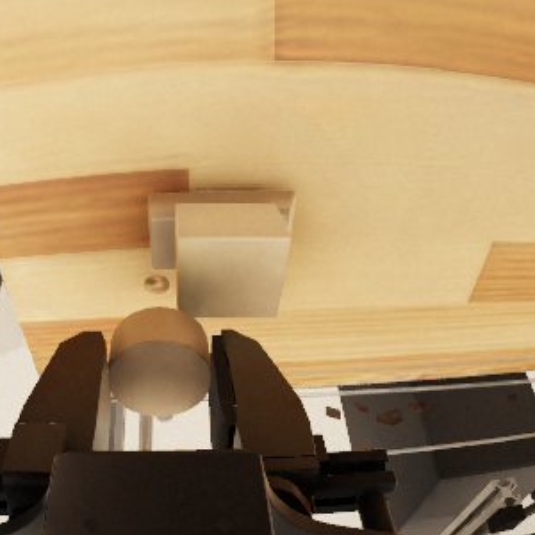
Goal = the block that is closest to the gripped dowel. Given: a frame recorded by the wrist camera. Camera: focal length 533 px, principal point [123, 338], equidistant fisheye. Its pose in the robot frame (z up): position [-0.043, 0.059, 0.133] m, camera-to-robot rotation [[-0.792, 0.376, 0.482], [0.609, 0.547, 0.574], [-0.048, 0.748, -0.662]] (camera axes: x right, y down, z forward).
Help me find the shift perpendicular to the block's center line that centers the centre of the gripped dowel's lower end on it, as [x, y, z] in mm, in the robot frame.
[-24.8, -1.9, 0.0]
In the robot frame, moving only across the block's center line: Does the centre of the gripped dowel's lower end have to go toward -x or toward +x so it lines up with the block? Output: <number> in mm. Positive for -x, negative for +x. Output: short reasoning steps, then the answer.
Move to the right ≈ 20.7 mm, along [-0.87, 0.49, 0.00]
Move away from the viewer ≈ -13.8 mm, along [0.49, 0.87, 0.00]
x: 20.7 × -0.87 + -13.8 × 0.49 = -24.8 mm
=> 24.8
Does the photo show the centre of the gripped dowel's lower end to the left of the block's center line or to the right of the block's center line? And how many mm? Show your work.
Leading end at [159, 346], block at [231, 281]
Gap along the axis ≈ 9.3 mm
Pushed straight on, it lands at [159, 321]
Its miss has a component of 74.4 px to the left
Scale that way ≈ 3.6 px/mm
Offset = 74.4 / 3.6 = 20.7 mm
=> 20.7 mm left
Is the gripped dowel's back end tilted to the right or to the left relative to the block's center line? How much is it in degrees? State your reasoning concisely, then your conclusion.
Leading end at [159, 346]
10 mm back along its center line: [159, 370]
If it were straight, that would be at [159, 374]
The difference has a component of 0.9 px to the right
At about 3.79 px/mm, that's 0.9 / 3.79 = 0.2 mm
Its back end leans asin(0.2 / 10) = 1° that way, so its leading end points to the left
=> 1 degree right
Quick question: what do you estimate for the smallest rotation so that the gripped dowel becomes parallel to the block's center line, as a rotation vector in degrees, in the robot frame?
[-8, 6, 0]
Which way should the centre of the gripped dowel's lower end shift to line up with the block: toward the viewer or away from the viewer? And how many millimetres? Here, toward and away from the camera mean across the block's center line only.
13.8 mm toward
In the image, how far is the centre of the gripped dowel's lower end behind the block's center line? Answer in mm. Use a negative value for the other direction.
13.8
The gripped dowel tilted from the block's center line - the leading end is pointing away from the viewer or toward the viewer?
Away
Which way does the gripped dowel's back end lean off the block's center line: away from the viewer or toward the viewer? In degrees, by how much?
10 degrees toward
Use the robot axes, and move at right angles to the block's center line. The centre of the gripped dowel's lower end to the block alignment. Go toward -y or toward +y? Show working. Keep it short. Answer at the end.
Move to the right ≈ 20.7 mm, along [-0.87, 0.49, 0.00]
Move away from the viewer ≈ -13.8 mm, along [0.49, 0.87, 0.00]
y: 20.7 × 0.49 + -13.8 × 0.87 = -1.9 mm
=> -y
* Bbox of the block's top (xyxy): [176, 237, 292, 320]
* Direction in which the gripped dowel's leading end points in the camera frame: [0.05, -0.62, 0.78]
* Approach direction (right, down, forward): [0.05, -0.75, 0.66]
